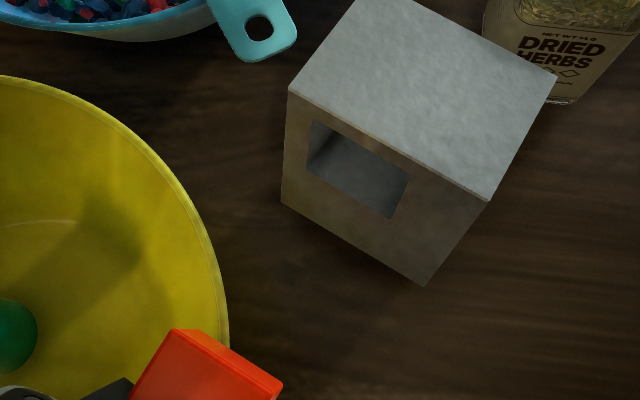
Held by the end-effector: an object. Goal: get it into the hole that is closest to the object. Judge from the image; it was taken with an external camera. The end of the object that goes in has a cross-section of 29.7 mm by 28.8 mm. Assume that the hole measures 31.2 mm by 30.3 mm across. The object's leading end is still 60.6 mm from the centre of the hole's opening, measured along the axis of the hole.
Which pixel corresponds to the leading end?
(232, 356)

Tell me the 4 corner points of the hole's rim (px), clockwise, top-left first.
(312, 117), (411, 174), (390, 220), (305, 170)

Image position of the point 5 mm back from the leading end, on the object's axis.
(221, 374)

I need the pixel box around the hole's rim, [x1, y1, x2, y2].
[305, 117, 411, 220]

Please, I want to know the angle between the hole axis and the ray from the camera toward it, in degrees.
63

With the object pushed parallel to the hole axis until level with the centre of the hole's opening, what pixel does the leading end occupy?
(352, 178)

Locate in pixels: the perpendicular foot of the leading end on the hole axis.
(231, 353)

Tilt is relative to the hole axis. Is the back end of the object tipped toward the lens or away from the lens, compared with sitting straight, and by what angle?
Away from the lens, 14°

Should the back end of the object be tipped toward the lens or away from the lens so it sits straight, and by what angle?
Toward the lens, 14°

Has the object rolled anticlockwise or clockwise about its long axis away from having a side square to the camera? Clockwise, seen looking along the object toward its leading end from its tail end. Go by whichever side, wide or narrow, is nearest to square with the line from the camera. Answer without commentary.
anticlockwise

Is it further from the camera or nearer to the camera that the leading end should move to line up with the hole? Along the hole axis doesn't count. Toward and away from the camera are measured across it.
nearer

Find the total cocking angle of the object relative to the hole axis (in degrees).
14
